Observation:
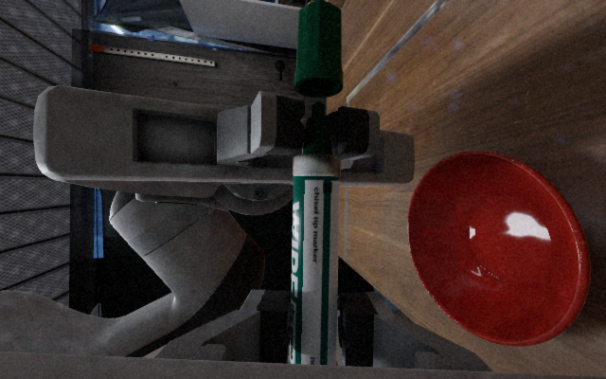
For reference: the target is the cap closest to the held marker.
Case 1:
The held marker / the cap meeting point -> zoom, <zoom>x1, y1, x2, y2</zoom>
<zoom>230, 10, 410, 190</zoom>
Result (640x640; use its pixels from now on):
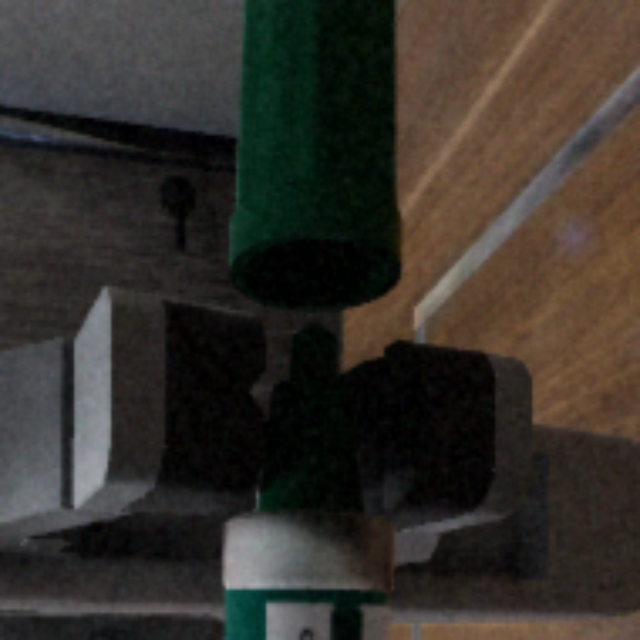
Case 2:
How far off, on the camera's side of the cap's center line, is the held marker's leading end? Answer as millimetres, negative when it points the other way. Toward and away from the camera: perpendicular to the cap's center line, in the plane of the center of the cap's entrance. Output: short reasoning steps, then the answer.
Leading end at (313,317), cap at (315,276)
Gap along the axis ≈ 5.7 mm
Pushed straight in, it lands at (314,260)
Its miss has a component of 15.4 px towards the camera
Scale that way ≈ 4.68 px/mm
Offset = 15.4 / 4.68 = 3.3 mm
Final answer: 3.3
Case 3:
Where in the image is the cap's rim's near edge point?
(315,239)
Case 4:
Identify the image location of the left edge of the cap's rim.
(242,277)
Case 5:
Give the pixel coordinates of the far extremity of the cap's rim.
(314,307)
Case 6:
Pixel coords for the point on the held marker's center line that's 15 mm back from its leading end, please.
(310,470)
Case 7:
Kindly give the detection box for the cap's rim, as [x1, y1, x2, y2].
[242, 239, 388, 307]
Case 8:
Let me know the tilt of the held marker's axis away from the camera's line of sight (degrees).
69 degrees
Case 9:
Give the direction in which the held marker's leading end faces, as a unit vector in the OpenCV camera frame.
[0.02, -1.00, -0.02]
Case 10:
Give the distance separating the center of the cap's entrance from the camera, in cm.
9.1 cm
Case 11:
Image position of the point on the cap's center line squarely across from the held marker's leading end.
(314,330)
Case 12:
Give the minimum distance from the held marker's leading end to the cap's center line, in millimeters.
3.3 mm
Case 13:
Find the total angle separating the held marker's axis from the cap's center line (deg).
2 degrees
